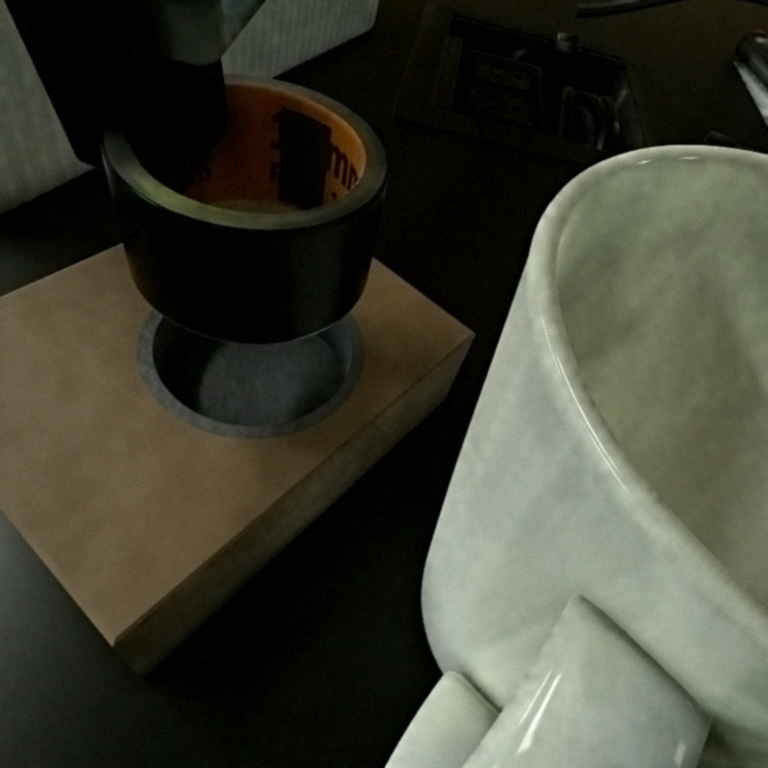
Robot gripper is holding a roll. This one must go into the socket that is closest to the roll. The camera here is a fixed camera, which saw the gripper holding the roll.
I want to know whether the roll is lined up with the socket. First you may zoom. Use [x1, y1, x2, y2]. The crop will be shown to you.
[0, 70, 470, 540]
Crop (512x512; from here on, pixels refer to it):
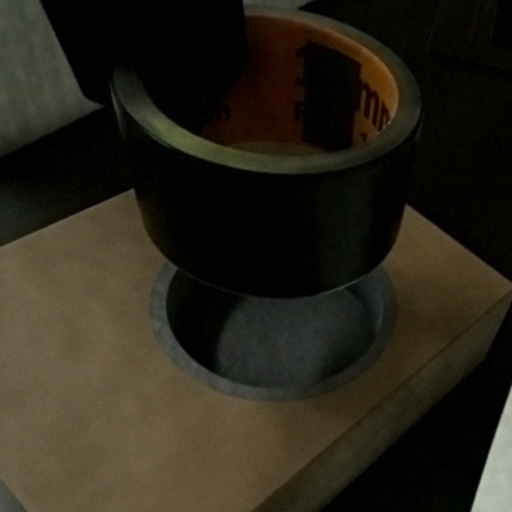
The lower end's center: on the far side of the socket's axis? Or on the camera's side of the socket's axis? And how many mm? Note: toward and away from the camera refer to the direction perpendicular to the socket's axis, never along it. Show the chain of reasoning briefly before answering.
Lower end at (276, 204), socket at (278, 298)
Gap along the axis ≈ 32.2 mm
Pushed straight in, it lands at (277, 311)
Its miss has a component of 13.0 px towards the camera
Scale that way ≈ 3.36 px/mm
Offset = 13.0 / 3.36 = 3.9 mm
Answer: Camera's side, 3.9 mm
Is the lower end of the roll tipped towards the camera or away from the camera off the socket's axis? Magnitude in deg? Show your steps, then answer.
If it were straight, the roll would be seen about 48° from end-on
It's seen about 48° from end-on
Its top leans 48 - 48 = 0°
Answer: 0°
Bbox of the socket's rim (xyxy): [166, 226, 383, 387]
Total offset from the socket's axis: 3.9 mm
